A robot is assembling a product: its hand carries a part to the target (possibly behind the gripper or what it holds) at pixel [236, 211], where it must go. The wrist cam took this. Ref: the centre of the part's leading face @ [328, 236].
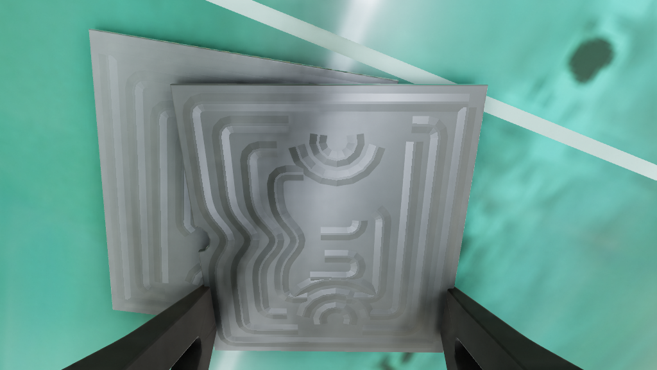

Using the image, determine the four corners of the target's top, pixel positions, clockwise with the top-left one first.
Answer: [85, 26], [401, 79], [340, 339], [111, 311]
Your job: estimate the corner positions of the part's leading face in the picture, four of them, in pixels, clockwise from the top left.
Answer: [172, 83], [485, 83], [441, 348], [216, 345]
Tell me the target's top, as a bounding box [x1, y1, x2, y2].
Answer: [85, 26, 401, 339]
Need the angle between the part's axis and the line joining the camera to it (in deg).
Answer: 32
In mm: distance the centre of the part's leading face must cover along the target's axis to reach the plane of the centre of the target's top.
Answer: 2.7 mm
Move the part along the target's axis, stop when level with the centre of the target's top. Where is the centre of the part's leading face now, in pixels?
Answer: [328, 231]
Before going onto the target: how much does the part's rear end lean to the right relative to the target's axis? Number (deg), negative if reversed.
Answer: -1
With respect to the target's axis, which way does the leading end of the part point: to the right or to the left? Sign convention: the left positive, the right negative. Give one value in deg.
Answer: -1
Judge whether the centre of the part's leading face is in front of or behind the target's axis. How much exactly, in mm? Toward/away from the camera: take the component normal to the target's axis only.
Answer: 0.2 mm behind
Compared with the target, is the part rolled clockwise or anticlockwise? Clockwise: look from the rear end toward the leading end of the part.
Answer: Anticlockwise
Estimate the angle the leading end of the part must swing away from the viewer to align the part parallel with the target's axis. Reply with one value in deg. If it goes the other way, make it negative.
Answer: +1
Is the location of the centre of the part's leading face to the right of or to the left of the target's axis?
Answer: Right
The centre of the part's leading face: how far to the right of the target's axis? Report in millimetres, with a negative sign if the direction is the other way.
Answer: +25.3
